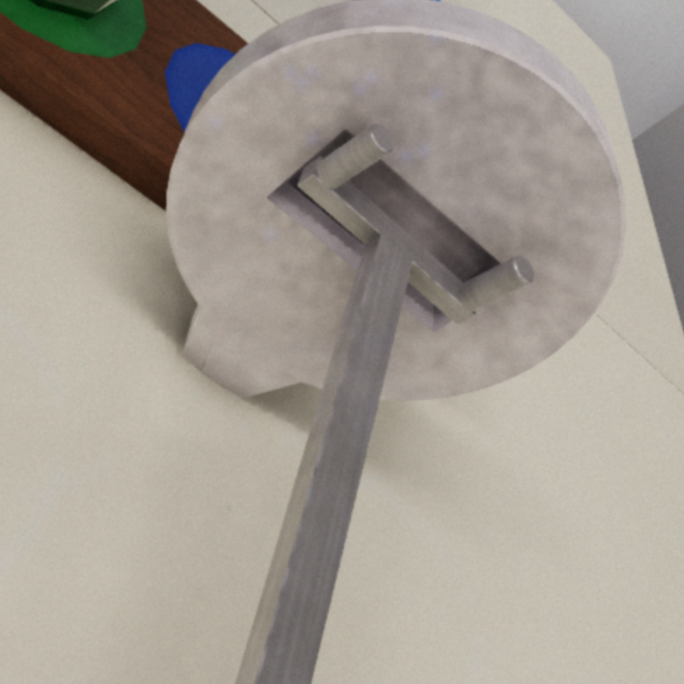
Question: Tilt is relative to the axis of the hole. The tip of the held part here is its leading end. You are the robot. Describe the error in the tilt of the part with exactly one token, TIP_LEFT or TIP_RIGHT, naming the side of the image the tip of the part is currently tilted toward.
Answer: TIP_RIGHT
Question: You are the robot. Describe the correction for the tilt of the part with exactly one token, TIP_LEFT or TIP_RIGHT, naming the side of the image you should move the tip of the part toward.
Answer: TIP_LEFT
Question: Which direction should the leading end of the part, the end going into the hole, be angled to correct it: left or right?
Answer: left
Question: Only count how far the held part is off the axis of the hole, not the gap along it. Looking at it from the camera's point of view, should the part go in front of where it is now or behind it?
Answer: behind
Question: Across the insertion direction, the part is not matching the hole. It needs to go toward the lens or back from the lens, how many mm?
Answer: Back from the lens, 9.4 mm.
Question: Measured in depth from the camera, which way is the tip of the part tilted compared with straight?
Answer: Toward the camera
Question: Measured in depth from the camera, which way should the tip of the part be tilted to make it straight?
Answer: Away from the camera
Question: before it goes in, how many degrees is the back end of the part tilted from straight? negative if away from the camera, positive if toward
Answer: -8°
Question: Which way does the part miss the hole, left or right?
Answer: right
